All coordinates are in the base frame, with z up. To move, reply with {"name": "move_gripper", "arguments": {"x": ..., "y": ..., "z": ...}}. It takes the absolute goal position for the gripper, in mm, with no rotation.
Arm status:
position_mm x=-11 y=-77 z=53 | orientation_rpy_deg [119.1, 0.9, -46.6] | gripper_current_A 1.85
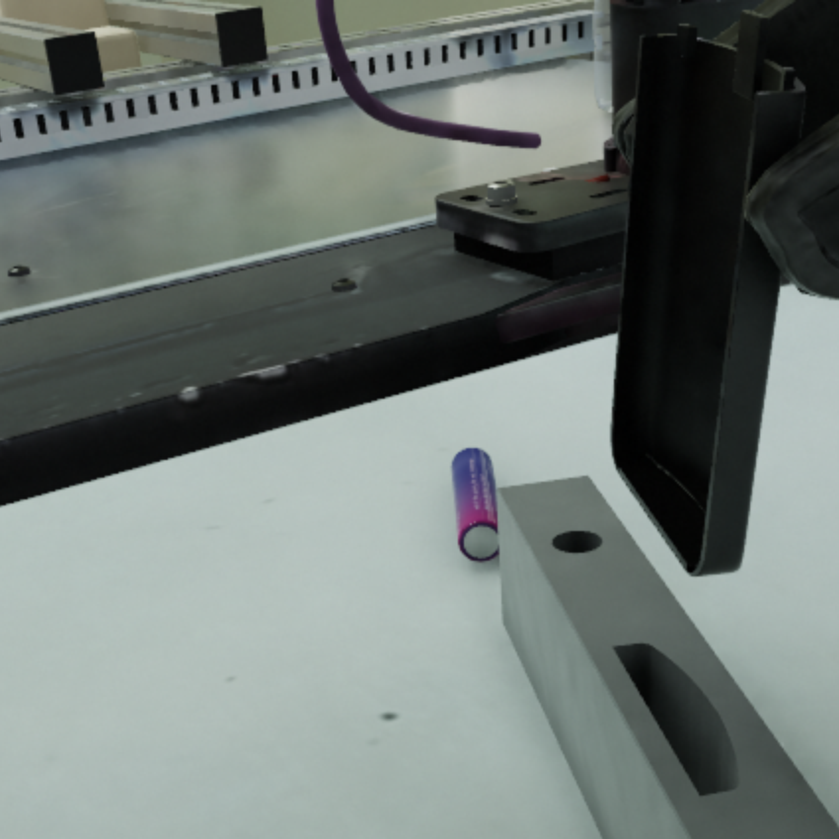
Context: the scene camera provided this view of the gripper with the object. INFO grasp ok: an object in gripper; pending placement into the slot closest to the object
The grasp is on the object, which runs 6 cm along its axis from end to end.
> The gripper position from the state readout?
x=-11 y=-77 z=53

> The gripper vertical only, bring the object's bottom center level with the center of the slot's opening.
{"name": "move_gripper", "arguments": {"x": -11, "y": -77, "z": 23}}

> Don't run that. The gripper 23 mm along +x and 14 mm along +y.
{"name": "move_gripper", "arguments": {"x": 12, "y": -63, "z": 53}}
